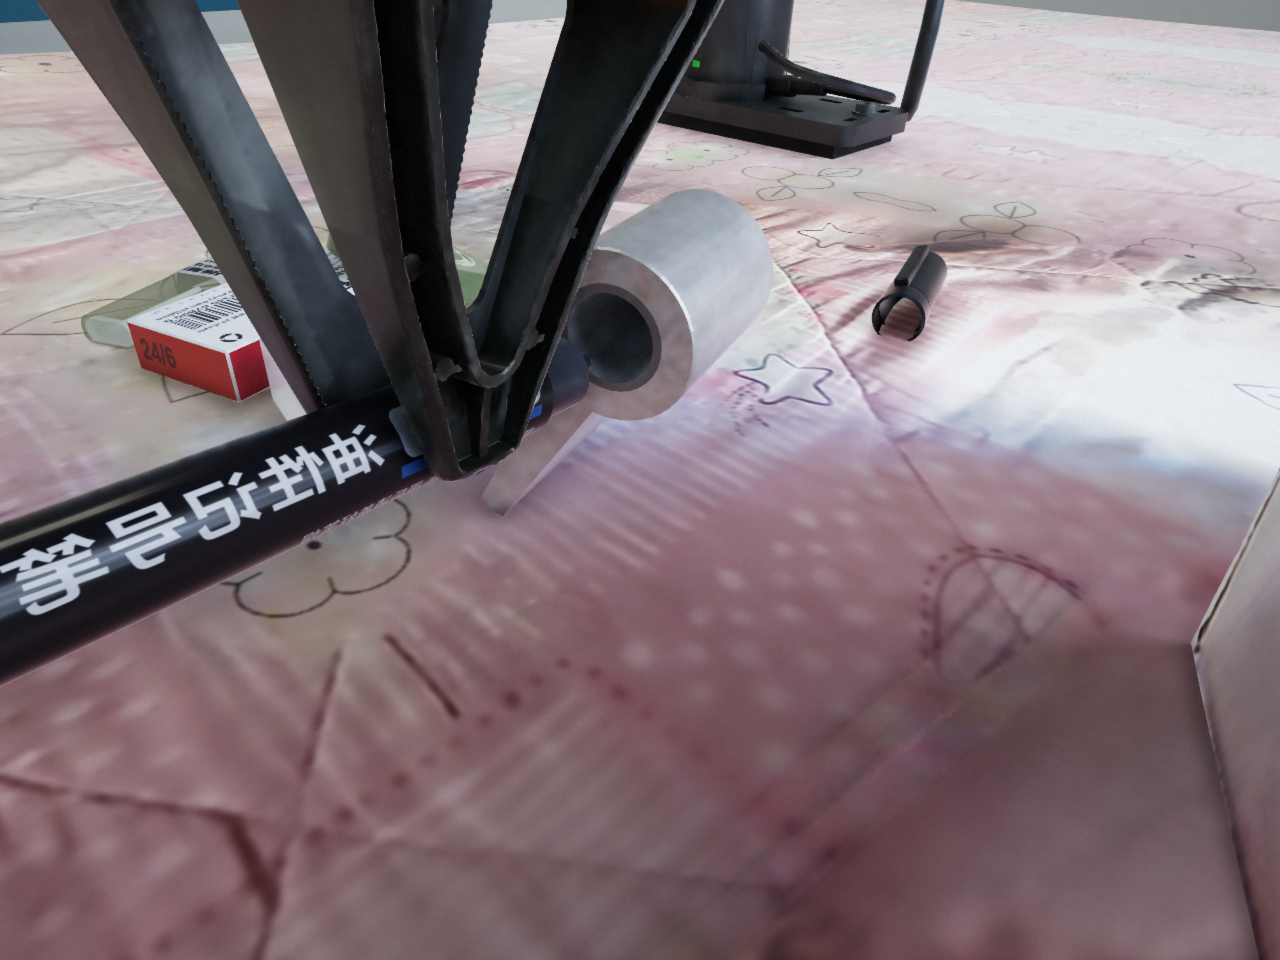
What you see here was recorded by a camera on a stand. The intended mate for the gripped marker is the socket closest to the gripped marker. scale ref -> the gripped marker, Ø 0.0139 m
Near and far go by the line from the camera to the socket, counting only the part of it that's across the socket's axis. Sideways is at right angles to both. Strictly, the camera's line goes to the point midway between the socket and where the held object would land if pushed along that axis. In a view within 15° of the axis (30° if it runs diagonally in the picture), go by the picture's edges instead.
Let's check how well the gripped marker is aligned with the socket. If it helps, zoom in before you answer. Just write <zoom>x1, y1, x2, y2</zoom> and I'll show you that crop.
<zoom>380, 240, 740, 600</zoom>
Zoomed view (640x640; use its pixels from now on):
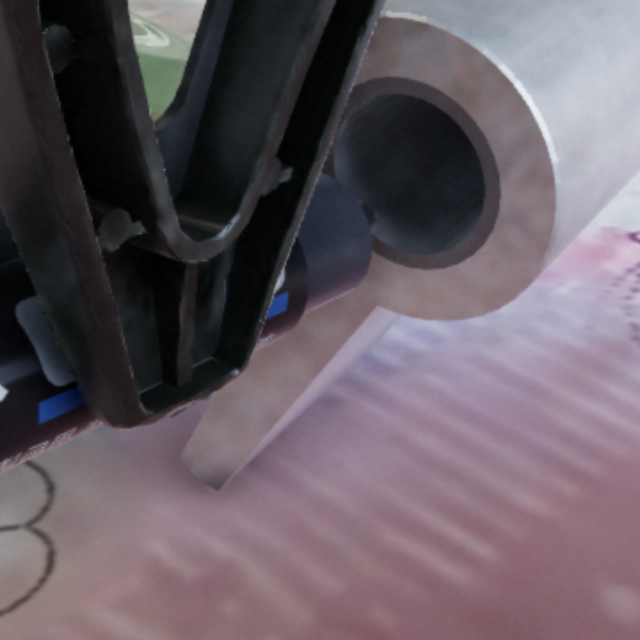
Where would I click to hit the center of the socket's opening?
[407, 176]
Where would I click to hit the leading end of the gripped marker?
[369, 214]
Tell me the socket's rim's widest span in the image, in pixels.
171
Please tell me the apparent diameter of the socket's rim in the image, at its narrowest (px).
138
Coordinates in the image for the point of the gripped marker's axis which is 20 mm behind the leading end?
[231, 271]
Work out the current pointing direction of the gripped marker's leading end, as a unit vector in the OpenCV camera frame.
[0.54, -0.35, 0.76]
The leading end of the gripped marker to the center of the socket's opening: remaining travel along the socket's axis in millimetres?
2.6 mm
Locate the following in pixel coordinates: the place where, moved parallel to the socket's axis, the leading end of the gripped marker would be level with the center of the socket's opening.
[382, 204]
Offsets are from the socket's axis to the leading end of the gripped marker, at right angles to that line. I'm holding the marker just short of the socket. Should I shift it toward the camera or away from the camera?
I should shift it toward the camera.
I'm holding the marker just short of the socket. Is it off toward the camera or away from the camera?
It's off away from the camera.
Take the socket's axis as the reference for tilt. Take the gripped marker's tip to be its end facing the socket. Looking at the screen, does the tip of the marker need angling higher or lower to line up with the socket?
Higher
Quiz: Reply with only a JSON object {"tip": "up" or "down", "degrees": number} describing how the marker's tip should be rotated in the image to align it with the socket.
{"tip": "up", "degrees": 10}
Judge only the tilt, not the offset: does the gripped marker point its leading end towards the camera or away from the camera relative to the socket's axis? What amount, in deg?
1° towards
